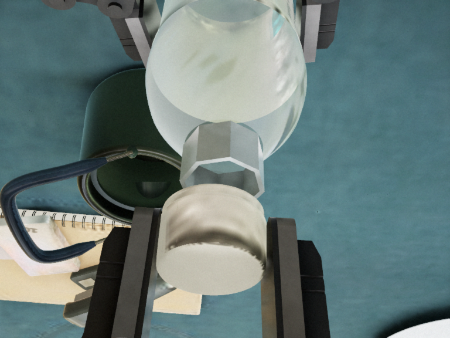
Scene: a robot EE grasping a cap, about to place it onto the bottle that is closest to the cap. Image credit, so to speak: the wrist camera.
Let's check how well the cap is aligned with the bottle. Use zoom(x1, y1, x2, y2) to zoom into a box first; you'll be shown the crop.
zoom(130, 120, 310, 300)
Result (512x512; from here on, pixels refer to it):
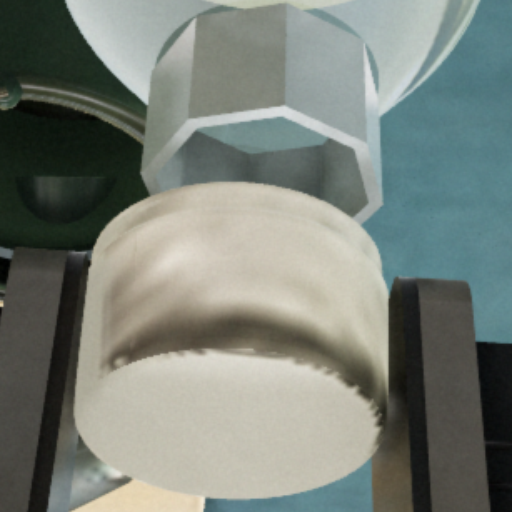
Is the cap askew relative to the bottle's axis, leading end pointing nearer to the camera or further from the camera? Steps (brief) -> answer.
If it were straight, the cap would be seen about 53° from end-on
It's seen about 55° from end-on
Its back end leans 55 - 53 = 2° further from the camera, so its leading end points nearer to the camera
Answer: nearer
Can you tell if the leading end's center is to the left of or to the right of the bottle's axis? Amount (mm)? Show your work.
Leading end at (236, 269), bottle at (262, 190)
Gap along the axis ≈ 7.5 mm
Pushed straight on, it lands at (239, 213)
Its miss has a component of 21.8 px to the left
Scale that way ≈ 9.44 px/mm
Offset = 21.8 / 9.44 = 2.3 mm
Answer: left, 2.3 mm
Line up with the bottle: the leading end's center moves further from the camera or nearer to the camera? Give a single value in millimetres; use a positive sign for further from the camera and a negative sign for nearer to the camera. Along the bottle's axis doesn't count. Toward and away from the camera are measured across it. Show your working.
Leading end at (236, 269), bottle at (262, 190)
Gap along the axis ≈ 7.5 mm
Pushed straight on, it lands at (239, 213)
Its miss has a component of 24.3 px further from the camera
Scale that way ≈ 6.08 px/mm
Offset = 24.3 / 6.08 = 4.0 mm
Answer: -4.0
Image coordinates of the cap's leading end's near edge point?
(240, 179)
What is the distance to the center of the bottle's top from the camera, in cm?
15.4 cm
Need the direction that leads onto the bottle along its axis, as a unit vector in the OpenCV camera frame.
[0.03, -0.74, 0.68]
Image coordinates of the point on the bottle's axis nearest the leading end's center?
(260, 246)
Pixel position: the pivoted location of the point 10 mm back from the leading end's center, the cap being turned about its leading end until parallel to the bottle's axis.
(232, 349)
